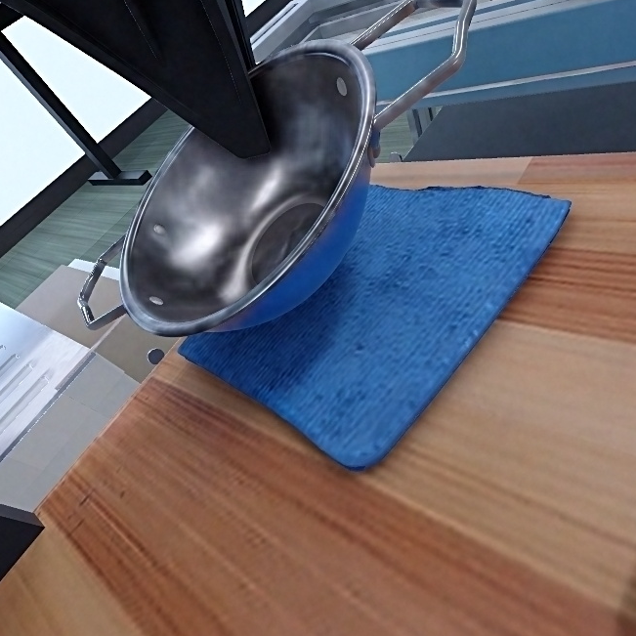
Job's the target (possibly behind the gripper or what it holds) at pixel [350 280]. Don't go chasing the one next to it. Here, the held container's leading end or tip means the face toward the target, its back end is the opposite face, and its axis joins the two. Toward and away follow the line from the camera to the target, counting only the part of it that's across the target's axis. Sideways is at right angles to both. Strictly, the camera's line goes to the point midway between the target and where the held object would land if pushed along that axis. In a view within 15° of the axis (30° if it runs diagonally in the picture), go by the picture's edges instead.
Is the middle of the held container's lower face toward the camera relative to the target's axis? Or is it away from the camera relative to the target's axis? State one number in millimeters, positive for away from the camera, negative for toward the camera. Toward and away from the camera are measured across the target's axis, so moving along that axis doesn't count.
15

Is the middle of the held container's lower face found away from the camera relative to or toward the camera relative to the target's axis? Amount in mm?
away, 15 mm

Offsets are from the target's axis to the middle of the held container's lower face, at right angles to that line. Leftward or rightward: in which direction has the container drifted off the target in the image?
Leftward

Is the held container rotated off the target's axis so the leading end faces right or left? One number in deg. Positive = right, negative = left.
13

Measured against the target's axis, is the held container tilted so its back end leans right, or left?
left

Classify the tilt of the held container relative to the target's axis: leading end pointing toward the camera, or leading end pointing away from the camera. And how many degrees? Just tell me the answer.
away, 6°

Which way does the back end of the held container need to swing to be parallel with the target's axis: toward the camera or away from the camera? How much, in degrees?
away, 6°
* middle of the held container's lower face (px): [290, 246]
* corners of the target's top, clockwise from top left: [340, 174], [575, 194], [371, 483], [172, 348]
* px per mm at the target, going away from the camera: 1.8
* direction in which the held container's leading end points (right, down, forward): [0.48, 0.31, 0.82]
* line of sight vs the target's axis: 53°
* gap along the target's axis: 14 mm
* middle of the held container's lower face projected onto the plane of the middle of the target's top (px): [308, 276]
